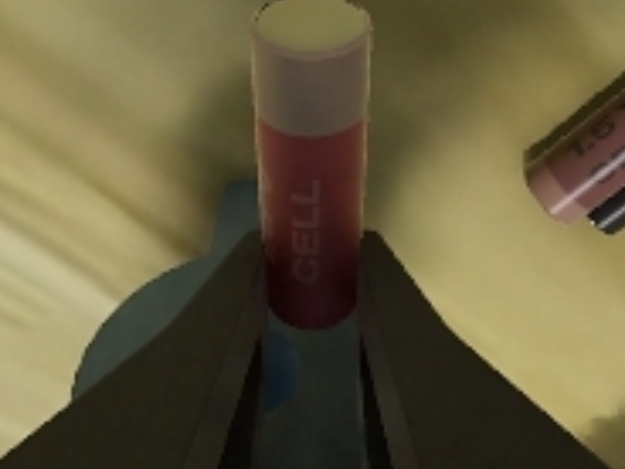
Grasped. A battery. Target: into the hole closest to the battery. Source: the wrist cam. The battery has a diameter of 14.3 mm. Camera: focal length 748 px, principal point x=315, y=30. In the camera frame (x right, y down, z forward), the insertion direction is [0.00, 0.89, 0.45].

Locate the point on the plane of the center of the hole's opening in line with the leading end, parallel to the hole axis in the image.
x=312, y=357
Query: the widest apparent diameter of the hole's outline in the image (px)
107 px
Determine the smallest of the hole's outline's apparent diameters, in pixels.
89 px
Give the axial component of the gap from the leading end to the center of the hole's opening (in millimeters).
13.4 mm
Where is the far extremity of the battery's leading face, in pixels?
x=309, y=260
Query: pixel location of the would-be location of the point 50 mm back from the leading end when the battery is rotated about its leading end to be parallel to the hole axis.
x=310, y=2
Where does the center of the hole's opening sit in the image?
x=247, y=369
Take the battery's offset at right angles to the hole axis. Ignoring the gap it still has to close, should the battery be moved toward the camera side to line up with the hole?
Yes
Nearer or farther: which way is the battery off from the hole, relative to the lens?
Farther
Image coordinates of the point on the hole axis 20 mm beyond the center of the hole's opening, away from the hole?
x=241, y=276
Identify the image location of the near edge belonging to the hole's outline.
x=247, y=417
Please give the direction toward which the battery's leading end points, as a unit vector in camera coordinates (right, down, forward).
[0.00, 0.84, 0.54]
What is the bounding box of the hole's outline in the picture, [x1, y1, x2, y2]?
[194, 326, 300, 417]
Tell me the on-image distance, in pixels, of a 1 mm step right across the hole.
6.3
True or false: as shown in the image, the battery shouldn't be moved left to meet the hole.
False
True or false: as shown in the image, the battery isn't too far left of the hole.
True
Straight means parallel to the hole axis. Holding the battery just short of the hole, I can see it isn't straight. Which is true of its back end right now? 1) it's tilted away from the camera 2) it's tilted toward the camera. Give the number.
2
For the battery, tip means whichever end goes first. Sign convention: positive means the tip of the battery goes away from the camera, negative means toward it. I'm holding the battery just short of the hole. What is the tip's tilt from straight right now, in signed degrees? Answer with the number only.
6
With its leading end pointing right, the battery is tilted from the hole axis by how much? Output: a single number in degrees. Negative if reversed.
0
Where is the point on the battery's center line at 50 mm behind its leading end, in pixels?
x=310, y=23
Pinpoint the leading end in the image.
x=312, y=296
